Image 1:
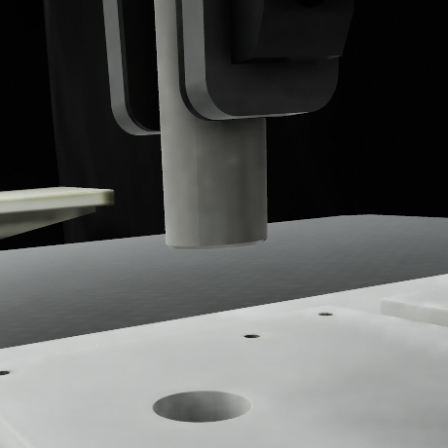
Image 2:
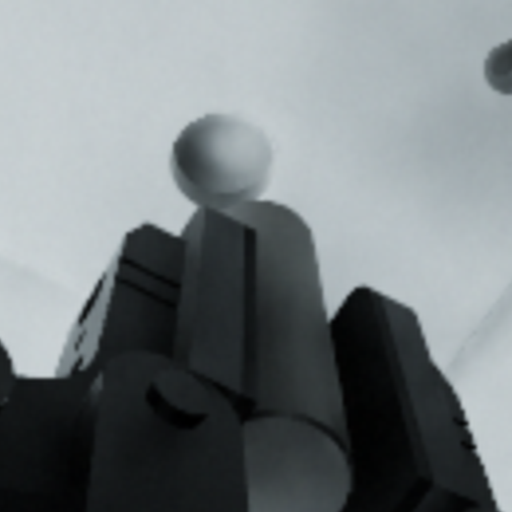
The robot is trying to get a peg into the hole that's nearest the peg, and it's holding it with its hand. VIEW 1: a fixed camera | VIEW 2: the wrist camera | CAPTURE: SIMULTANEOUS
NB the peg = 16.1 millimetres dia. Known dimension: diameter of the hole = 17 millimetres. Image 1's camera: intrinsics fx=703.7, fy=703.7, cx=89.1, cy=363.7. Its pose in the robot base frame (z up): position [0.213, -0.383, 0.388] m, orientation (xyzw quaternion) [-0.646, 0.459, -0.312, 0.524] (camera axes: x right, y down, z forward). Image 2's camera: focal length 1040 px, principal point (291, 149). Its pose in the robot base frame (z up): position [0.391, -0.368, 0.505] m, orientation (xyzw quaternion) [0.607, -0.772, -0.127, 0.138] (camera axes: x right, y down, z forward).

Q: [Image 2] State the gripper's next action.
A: Shift the peg 4.6 mm left and 1.8 mm towards the camera. Then push it straight in.
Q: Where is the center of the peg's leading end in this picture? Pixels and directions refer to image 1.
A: (216, 243)
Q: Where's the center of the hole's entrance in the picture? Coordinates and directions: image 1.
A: (201, 404)
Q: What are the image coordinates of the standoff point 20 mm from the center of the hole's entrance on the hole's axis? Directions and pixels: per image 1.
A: (197, 293)
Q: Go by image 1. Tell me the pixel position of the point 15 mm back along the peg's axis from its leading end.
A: (213, 146)
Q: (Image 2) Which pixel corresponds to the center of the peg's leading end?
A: (257, 251)
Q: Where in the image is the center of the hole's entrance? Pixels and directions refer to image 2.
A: (224, 163)
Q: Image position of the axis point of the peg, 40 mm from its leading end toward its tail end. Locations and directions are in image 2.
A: (267, 425)
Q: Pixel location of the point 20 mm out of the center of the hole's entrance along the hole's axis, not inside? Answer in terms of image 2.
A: (223, 214)
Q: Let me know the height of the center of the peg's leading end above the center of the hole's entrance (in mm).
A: 28.6 mm
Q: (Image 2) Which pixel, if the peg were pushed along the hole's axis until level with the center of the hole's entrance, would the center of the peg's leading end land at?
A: (252, 172)
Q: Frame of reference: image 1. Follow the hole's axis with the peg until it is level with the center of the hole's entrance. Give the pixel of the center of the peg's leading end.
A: (221, 411)
